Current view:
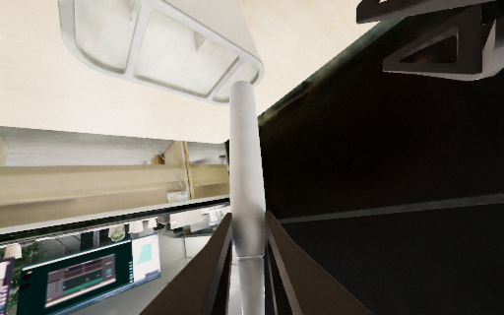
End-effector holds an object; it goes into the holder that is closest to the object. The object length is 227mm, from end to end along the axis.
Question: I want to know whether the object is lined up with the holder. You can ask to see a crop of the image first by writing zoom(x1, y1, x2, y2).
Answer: zoom(160, 0, 350, 190)
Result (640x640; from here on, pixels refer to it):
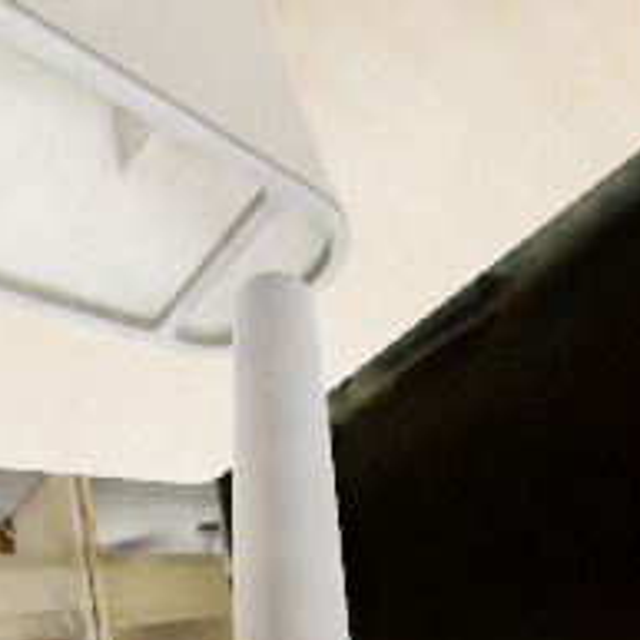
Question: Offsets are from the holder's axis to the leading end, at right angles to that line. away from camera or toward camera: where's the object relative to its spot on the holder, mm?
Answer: toward camera, 12.0 mm
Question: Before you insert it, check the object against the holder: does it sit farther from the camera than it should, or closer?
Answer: Closer
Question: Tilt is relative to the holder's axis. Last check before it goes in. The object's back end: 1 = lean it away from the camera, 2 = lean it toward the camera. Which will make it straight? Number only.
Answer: 1
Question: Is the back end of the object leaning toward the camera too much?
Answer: Yes
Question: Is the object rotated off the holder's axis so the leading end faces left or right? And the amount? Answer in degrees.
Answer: Right, 8°
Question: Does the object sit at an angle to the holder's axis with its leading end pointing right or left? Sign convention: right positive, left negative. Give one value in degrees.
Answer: 8
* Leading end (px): [274, 304]
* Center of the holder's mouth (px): [257, 293]
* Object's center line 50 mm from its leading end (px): [281, 436]
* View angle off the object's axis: 39°
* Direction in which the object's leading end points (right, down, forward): [-0.06, -0.87, 0.49]
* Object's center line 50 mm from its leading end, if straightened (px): [311, 454]
